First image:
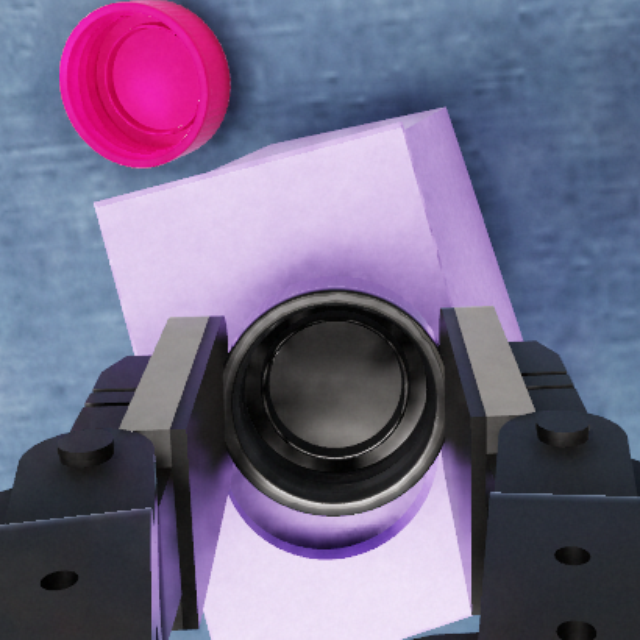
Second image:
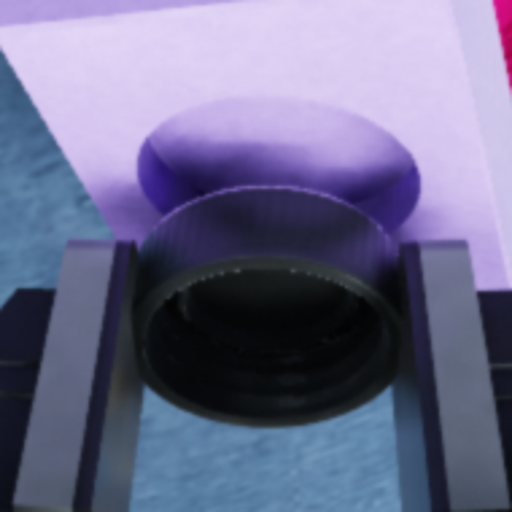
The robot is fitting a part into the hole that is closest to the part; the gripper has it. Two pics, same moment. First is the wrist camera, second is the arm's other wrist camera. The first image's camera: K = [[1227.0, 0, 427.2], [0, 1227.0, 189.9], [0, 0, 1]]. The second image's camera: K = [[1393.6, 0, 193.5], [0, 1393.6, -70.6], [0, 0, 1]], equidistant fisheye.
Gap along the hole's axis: 5.5 mm
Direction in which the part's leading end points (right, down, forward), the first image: [-0.07, -0.12, 0.99]
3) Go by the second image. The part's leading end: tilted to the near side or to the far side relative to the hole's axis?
Far side
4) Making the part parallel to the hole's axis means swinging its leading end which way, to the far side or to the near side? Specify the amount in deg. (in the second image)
11 deg to the near side
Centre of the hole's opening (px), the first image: (330, 448)
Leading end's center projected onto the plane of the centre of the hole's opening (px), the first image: (333, 377)
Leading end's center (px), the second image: (268, 274)
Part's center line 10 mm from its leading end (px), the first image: (335, 403)
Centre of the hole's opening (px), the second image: (278, 183)
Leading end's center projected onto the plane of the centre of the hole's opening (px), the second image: (272, 231)
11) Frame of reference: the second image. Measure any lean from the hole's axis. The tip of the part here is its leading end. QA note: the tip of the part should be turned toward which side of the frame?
Right
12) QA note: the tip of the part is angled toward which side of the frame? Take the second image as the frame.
Left
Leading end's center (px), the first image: (335, 381)
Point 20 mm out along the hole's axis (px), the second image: (260, 352)
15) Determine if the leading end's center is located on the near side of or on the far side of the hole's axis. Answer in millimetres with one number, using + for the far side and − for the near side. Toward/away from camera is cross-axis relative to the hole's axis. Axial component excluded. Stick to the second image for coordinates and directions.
9.6
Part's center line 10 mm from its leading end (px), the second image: (266, 346)
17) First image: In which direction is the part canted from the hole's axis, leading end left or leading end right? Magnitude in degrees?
4 deg right
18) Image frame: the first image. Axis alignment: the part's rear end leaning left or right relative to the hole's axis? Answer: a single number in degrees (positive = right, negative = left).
-4
